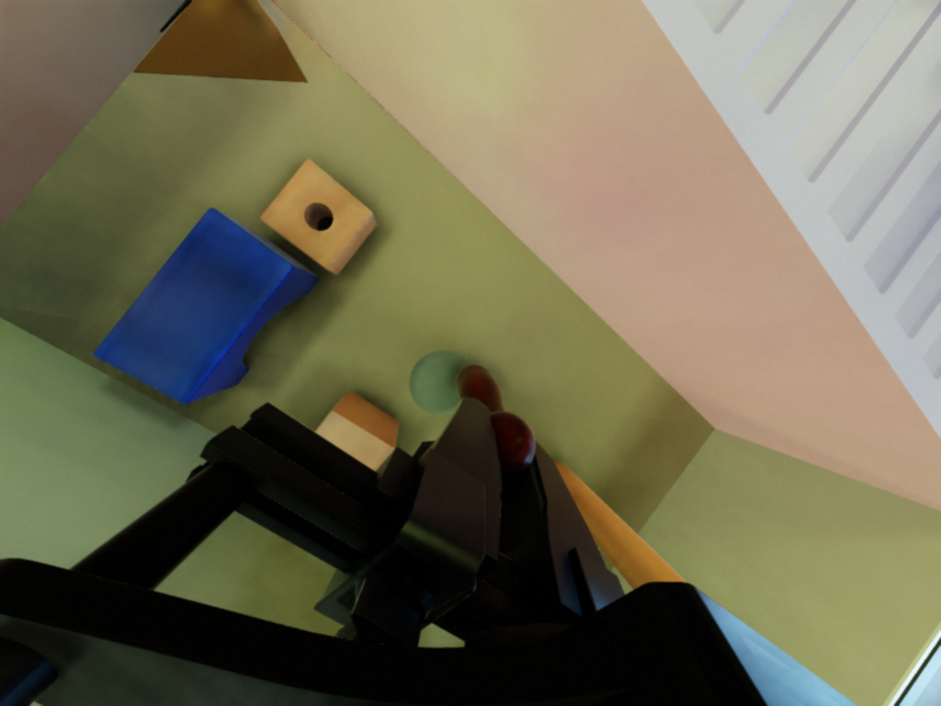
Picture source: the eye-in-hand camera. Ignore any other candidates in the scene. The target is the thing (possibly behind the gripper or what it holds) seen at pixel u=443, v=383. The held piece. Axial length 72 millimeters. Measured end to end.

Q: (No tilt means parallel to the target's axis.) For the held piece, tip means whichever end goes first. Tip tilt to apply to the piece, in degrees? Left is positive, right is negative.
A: +3.7°
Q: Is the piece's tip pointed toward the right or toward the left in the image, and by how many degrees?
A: Toward the right, 3.7°
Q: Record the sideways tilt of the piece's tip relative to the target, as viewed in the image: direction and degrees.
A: Right, 3.7°
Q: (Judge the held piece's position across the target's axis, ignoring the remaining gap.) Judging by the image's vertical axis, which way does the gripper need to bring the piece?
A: Down
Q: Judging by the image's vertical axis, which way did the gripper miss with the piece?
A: Up
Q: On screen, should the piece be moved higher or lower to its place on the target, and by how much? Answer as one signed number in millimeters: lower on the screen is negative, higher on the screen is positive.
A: -2 mm
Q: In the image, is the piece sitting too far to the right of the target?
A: Yes
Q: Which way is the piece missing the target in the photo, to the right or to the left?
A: It's missing it to the right.
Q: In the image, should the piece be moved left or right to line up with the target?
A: Left
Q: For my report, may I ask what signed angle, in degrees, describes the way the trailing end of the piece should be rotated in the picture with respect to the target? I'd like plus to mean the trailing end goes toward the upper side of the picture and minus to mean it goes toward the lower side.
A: +4.2°
